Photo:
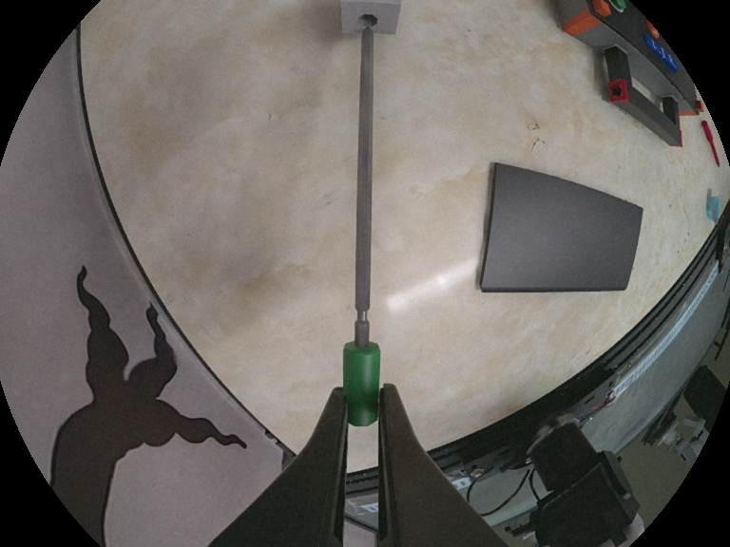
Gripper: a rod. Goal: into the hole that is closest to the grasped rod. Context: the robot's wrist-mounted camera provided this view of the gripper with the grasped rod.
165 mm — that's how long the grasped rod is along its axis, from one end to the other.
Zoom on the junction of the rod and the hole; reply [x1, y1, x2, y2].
[310, 0, 410, 100]
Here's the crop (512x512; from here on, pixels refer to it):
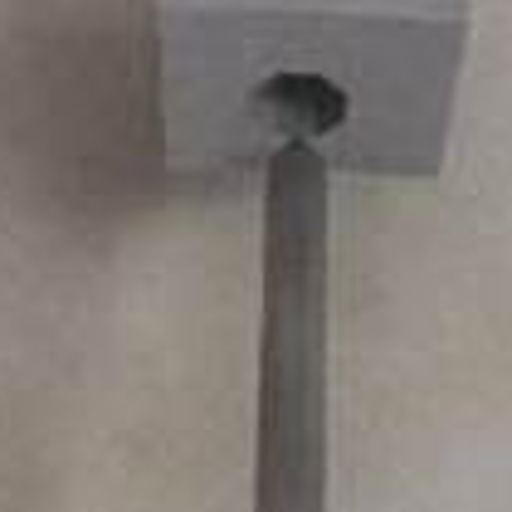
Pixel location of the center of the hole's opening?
x=296, y=106
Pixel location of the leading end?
x=297, y=144
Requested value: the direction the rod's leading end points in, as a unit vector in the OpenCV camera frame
[0.02, -1.00, -0.08]
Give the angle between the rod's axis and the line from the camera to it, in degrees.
41 deg
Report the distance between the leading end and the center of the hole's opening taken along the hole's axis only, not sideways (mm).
3.6 mm
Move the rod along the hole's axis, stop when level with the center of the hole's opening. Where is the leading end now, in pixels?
x=298, y=120
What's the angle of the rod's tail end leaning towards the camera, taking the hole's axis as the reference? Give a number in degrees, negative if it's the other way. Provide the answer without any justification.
1
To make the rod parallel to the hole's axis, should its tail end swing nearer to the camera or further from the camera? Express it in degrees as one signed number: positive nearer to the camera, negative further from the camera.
-1
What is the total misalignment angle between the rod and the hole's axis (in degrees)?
1 deg
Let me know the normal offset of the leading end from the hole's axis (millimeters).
1.8 mm
